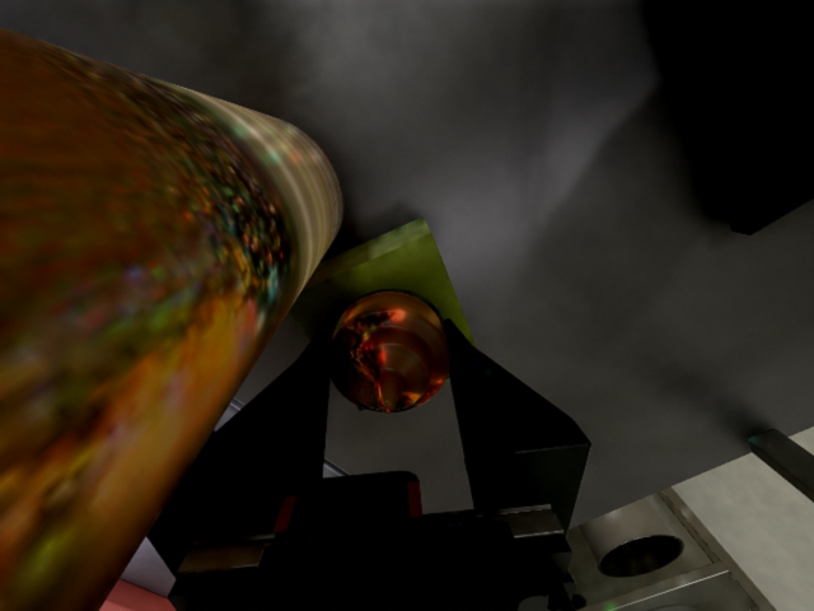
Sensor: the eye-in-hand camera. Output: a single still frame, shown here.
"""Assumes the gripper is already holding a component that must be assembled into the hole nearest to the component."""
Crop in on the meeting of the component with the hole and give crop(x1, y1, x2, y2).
crop(290, 260, 490, 460)
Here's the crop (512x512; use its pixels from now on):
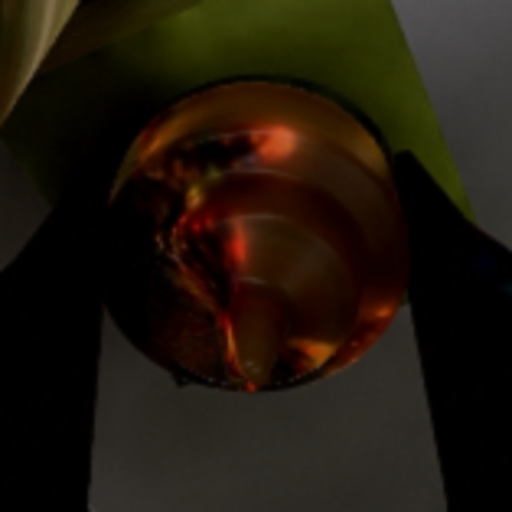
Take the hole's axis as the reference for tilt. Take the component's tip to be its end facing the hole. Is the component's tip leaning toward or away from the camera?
It's leaning away from the camera.
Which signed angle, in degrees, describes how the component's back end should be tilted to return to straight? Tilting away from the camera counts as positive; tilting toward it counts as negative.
+5°
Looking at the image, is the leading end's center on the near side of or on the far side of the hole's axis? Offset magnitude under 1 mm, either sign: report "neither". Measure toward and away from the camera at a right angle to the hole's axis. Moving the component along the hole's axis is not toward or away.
neither
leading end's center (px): [255, 212]
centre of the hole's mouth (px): [261, 201]
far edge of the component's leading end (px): [257, 327]
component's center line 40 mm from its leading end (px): [253, 341]
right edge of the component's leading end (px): [395, 210]
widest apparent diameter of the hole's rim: 280 px
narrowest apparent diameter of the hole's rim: 235 px
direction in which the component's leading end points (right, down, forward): [-0.05, -0.38, 0.92]
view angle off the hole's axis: 33°
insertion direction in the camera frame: [-0.06, -0.46, 0.89]
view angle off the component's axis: 30°
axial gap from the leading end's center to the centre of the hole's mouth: 4.5 mm
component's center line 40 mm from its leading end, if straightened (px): [257, 357]
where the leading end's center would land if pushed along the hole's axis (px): [255, 200]
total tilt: 5°
